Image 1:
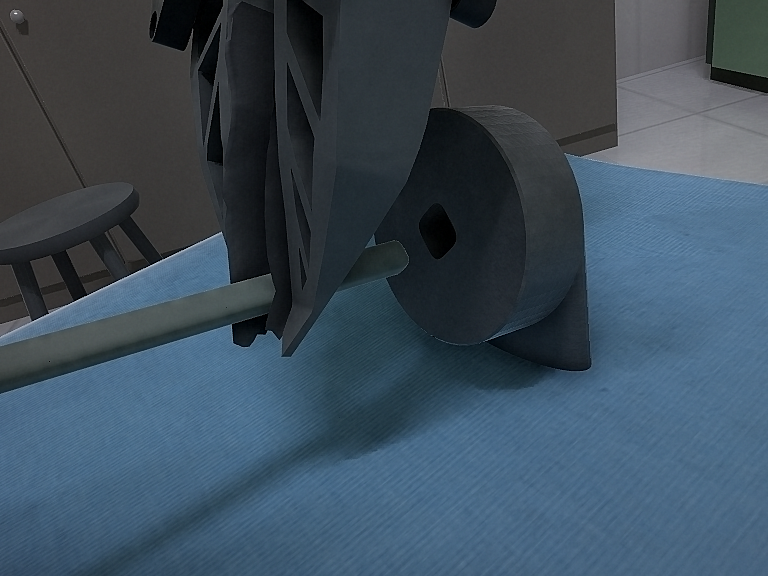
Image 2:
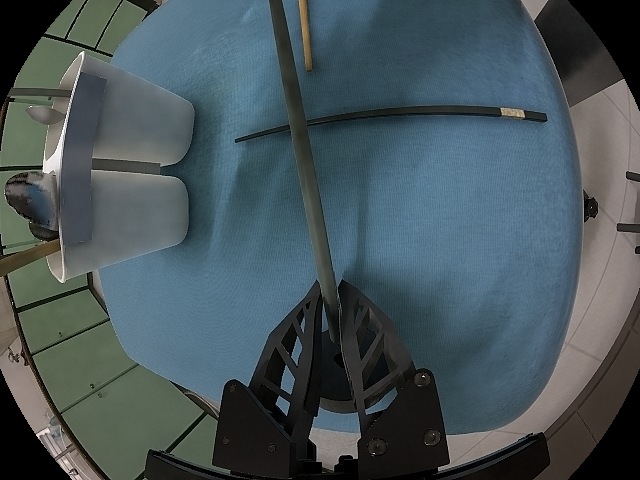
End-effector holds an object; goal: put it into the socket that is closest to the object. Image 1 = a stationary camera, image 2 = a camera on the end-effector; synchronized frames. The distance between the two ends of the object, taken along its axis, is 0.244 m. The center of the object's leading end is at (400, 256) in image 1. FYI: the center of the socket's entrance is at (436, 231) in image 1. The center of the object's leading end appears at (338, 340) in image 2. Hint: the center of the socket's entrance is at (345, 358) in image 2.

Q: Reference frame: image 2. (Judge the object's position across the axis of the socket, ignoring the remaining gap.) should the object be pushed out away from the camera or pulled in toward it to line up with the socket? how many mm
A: pulled in toward the camera, 3.8 mm

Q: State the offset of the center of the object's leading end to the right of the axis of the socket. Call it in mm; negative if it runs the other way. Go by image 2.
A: -2.4

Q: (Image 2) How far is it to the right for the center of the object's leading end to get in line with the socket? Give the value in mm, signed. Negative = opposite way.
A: 2.4

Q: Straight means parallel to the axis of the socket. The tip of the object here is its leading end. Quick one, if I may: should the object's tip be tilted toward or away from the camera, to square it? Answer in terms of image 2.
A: Away

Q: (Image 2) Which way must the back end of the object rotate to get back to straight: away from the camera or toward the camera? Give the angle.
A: Toward the camera, 3.0°
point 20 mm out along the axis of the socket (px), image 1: (369, 244)
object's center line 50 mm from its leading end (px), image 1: (185, 317)
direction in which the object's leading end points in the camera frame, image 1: [0.80, -0.25, 0.54]
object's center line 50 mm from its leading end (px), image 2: (323, 263)
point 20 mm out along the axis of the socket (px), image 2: (341, 336)
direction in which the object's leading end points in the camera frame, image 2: [0.17, 0.92, 0.35]
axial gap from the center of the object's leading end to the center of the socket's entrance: 13.6 mm
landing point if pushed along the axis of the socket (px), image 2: (340, 354)
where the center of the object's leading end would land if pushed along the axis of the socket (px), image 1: (445, 246)

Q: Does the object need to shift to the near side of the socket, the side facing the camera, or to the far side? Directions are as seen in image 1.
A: far
